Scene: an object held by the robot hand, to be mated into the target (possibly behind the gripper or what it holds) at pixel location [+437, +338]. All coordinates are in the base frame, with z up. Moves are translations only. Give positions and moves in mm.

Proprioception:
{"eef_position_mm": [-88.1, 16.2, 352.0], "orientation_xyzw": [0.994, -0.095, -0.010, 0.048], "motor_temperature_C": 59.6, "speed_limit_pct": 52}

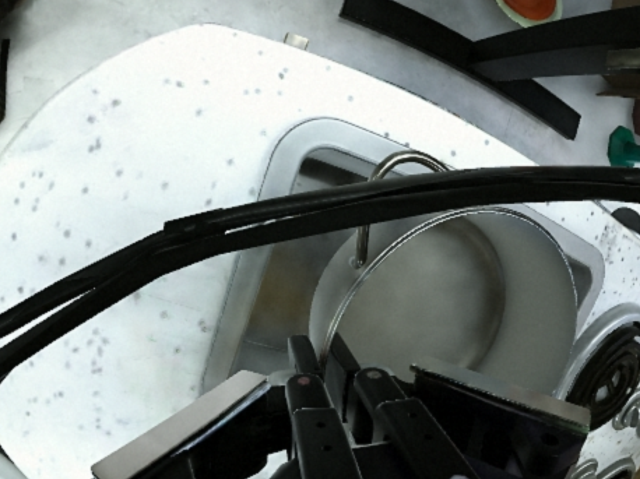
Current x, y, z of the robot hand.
[-88.1, 16.2, 352.0]
